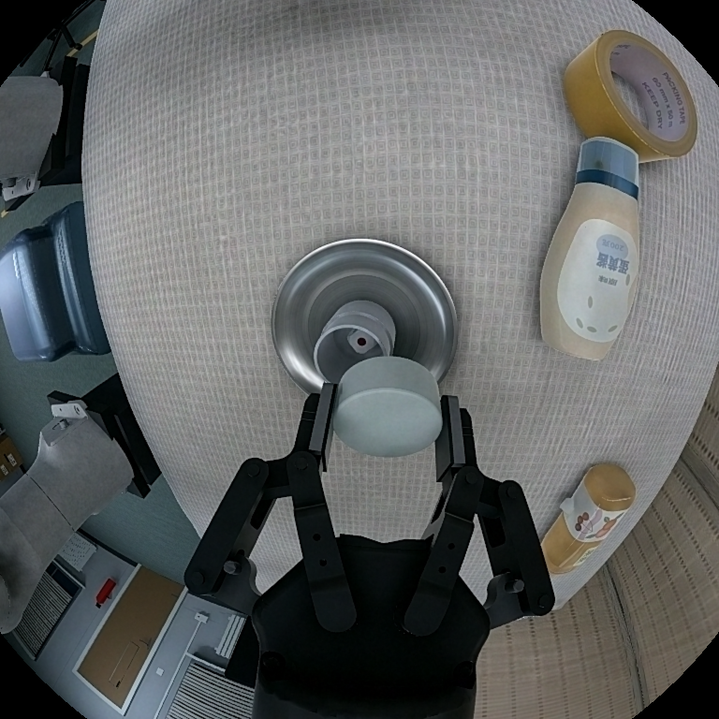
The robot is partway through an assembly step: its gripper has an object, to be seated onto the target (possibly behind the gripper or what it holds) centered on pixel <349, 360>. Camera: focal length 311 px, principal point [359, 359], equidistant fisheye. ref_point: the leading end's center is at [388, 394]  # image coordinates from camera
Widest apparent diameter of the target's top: 75 px
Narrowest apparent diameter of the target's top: 66 px
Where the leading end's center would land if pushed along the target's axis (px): [391, 370]
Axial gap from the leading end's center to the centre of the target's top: 28 mm
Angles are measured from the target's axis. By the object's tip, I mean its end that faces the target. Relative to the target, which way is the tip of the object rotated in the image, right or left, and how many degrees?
Left, 7 degrees
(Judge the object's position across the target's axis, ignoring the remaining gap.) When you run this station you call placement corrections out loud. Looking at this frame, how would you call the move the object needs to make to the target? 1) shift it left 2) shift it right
1
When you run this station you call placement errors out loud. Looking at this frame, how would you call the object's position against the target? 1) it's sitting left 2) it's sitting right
2
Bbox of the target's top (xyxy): [314, 324, 387, 393]
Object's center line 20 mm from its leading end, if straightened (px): [384, 417]
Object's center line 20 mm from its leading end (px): [387, 425]
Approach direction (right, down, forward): [0.16, -0.41, 0.90]
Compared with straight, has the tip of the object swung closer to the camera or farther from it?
closer
